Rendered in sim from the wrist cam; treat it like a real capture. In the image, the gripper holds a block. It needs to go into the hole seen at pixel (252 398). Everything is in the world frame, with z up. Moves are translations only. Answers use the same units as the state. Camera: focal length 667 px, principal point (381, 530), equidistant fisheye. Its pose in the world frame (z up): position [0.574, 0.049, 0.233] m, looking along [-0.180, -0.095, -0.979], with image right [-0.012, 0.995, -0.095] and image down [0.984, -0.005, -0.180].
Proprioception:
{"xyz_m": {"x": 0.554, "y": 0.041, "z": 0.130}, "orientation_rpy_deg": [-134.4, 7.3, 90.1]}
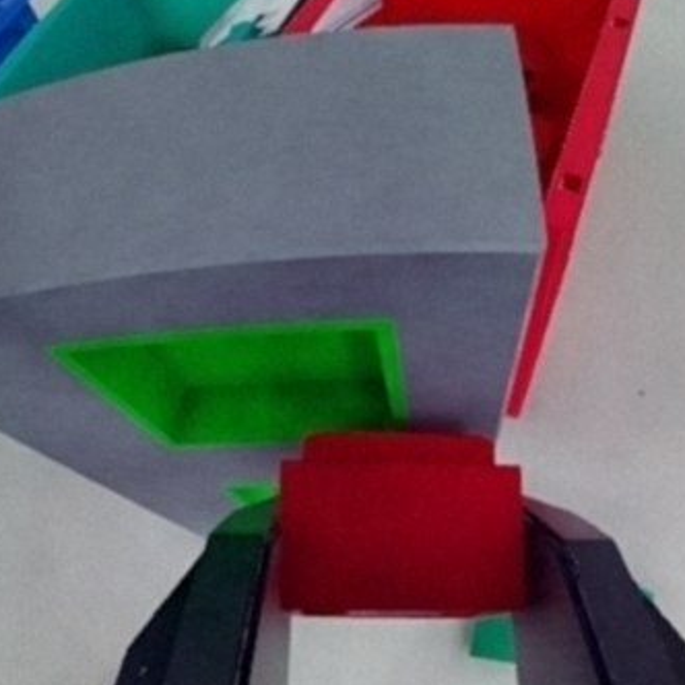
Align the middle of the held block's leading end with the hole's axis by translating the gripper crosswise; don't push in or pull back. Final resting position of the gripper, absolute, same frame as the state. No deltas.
{"x": 0.554, "y": 0.023, "z": 0.146}
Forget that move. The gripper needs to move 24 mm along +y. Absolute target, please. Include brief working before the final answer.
Now at {"x": 0.554, "y": 0.041, "z": 0.130}
Move by {"x": 0.000, "y": 0.024, "z": 0.000}
x: 0.554 + 0.000 = 0.554
y: 0.041 + 0.024 = 0.065
z: 0.130 + 0.000 = 0.130
Final answer: {"x": 0.554, "y": 0.065, "z": 0.130}
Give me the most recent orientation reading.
[-134.4, 7.3, 90.1]
